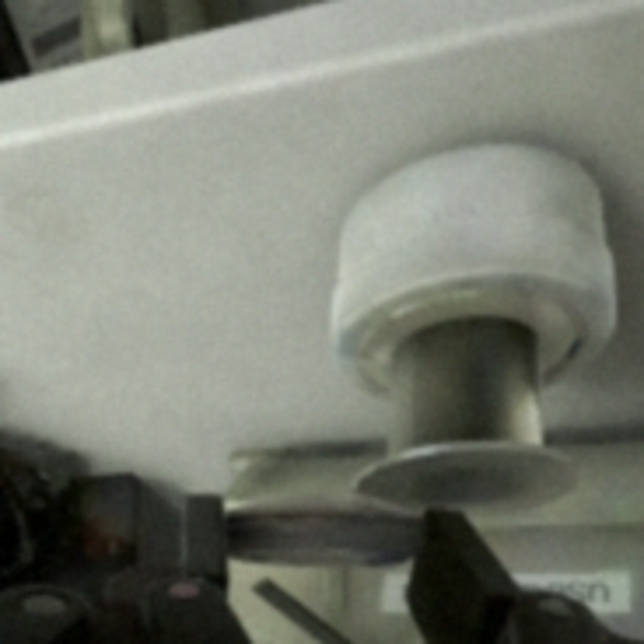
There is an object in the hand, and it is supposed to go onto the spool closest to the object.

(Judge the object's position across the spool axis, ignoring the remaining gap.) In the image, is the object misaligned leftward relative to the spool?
Yes
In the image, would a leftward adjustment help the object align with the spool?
No
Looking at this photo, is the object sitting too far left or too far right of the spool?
It's sitting too far left.
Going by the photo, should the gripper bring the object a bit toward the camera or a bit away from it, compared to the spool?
A bit away from the camera, 8 mm.
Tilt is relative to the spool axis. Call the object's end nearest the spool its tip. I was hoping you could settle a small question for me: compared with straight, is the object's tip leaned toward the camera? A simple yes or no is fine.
Yes
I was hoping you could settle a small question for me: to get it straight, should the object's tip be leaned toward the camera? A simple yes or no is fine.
No
